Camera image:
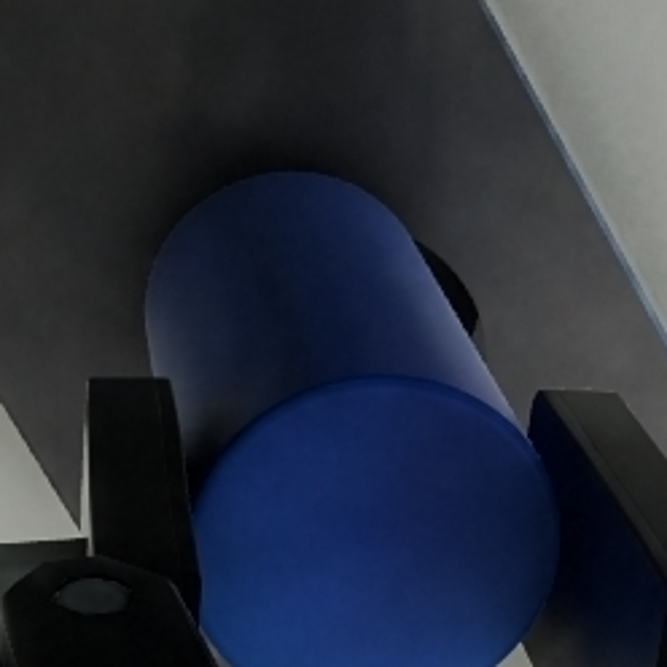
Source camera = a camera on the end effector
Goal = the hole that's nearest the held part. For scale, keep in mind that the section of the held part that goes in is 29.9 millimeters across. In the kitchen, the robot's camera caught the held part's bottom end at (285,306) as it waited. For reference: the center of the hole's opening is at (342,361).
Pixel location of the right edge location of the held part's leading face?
(426,303)

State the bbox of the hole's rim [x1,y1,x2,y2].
[200, 221, 486, 495]

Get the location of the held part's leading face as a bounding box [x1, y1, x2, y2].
[144, 169, 425, 436]

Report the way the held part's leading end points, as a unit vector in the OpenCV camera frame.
[-0.02, -0.38, 0.93]

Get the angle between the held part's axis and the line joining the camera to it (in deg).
20°

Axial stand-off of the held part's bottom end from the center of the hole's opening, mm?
3 mm

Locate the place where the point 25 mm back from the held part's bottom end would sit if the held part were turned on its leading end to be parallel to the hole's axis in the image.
(266,369)

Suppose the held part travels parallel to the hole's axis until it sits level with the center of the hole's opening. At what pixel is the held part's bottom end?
(287,300)

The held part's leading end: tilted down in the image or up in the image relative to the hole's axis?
Up

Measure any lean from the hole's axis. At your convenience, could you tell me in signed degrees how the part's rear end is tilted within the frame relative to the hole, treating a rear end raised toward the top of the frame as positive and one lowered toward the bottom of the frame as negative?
-5°

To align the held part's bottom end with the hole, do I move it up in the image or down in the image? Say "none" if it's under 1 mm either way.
Down

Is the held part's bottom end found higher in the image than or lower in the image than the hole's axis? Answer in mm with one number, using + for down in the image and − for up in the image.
-6

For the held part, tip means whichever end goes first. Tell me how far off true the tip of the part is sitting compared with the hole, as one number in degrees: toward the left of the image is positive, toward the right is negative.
11°

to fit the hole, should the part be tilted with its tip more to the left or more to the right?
right

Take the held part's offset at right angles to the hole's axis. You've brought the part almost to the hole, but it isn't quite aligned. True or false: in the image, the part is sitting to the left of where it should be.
True

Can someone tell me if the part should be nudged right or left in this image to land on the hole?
It should be nudged right.
